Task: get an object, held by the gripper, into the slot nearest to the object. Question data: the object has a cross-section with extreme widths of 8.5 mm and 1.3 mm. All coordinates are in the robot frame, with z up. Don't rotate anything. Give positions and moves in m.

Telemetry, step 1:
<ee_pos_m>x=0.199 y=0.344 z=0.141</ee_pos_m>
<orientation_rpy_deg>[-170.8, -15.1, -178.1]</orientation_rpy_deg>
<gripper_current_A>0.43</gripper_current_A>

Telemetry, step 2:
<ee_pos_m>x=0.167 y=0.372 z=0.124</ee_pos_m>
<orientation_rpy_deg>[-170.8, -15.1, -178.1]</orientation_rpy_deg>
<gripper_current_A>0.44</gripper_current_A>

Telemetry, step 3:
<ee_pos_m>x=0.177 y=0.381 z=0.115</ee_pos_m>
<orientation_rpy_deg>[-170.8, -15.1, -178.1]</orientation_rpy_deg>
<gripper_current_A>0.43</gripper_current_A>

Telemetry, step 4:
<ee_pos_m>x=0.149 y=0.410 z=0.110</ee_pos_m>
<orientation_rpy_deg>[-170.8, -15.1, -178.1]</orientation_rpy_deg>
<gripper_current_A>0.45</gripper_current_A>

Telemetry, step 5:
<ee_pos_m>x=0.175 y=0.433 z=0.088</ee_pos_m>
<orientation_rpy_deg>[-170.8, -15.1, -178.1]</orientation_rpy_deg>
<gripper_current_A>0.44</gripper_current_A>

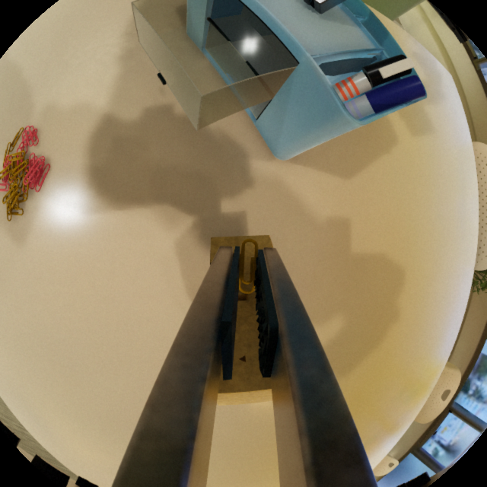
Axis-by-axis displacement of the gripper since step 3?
x=-0.002 y=0.052 z=-0.027
